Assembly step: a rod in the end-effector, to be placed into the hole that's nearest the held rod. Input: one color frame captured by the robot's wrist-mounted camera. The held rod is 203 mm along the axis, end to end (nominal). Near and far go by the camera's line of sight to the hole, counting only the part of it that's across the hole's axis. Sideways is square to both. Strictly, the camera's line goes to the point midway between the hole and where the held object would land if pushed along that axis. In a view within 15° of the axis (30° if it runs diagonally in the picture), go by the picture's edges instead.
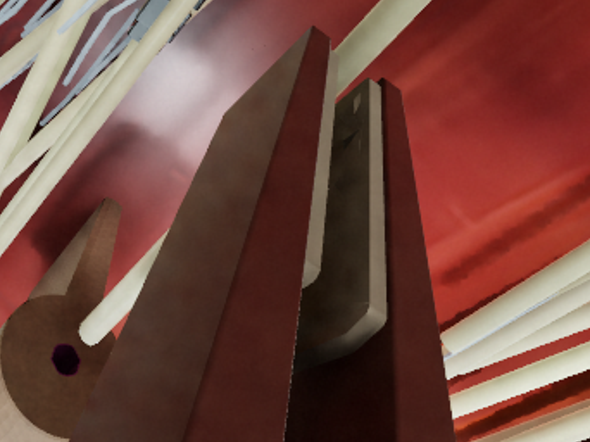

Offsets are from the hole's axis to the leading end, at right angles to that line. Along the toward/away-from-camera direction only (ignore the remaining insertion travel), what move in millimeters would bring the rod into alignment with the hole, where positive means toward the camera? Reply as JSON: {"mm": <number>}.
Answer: {"mm": 2.8}
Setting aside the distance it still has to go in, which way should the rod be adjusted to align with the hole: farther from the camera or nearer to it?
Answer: Nearer
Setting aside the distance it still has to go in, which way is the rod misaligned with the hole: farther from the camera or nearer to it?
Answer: Farther
